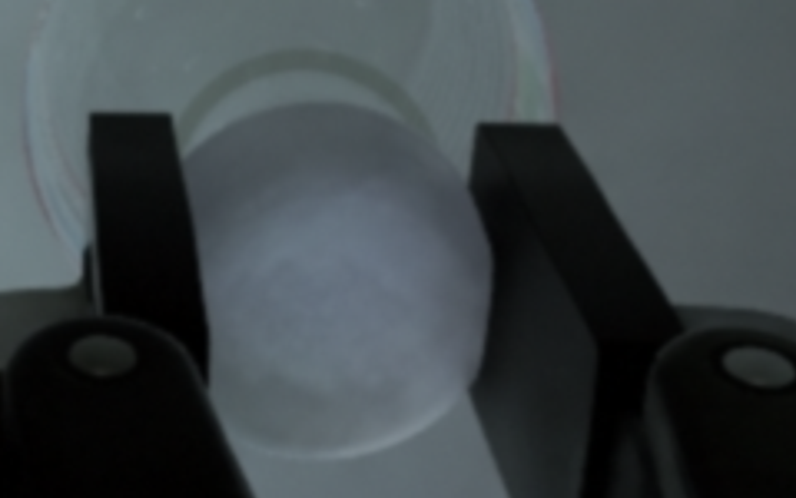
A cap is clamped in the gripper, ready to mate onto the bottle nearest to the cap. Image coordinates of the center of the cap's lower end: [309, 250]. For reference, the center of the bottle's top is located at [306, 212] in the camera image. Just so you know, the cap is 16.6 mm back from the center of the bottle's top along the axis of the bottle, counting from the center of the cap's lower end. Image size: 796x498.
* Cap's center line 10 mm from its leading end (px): [325, 312]
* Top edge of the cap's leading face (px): [319, 98]
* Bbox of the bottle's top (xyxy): [184, 92, 429, 331]
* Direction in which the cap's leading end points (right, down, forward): [0.01, -0.39, 0.92]
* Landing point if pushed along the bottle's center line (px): [301, 209]
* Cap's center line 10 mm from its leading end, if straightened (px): [314, 280]
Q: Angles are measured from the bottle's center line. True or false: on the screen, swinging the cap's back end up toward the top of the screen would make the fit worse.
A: False
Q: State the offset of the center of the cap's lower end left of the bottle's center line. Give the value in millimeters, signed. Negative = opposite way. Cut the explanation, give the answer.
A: 0.5
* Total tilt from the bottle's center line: 17 degrees
